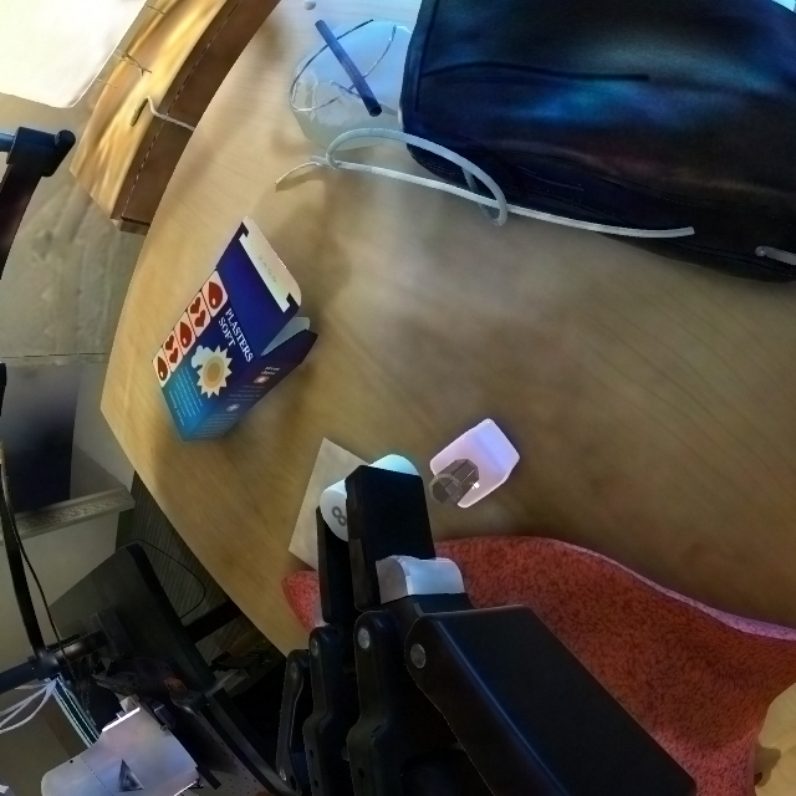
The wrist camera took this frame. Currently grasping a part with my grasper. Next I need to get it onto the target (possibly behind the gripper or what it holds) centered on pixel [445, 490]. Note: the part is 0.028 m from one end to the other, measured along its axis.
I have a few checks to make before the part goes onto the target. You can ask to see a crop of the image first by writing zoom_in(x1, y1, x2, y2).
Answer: zoom_in(290, 350, 500, 560)
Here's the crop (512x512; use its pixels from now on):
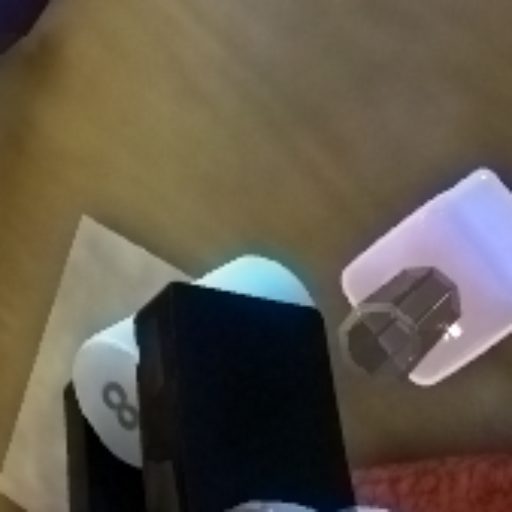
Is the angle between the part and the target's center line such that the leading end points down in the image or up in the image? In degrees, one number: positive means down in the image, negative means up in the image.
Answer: -9
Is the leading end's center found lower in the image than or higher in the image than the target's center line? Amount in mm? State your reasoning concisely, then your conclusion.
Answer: Leading end at (267, 317), target at (379, 344)
Gap along the axis ≈ 18.5 mm
Pushed straight on, it lands at (319, 284)
Its miss has a component of 52.7 px up in the image
Scale that way ≈ 6.35 px/mm
Offset = 52.7 / 6.35 = 8.3 mm
=> higher, 8.3 mm
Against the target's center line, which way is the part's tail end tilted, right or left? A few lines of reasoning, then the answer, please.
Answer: Leading end at (267, 317)
20 mm back along its center line: (165, 380)
If it were straight, that would be at (193, 364)
The difference has a component of 32.6 px left
At about 7.49 px/mm, that's 32.6 / 7.49 = 4.4 mm
Its tail end leans asin(4.4 / 20) = 13° that way, so its leading end points right
=> left
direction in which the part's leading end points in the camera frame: [0.61, -0.23, 0.76]
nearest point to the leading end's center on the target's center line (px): (334, 386)
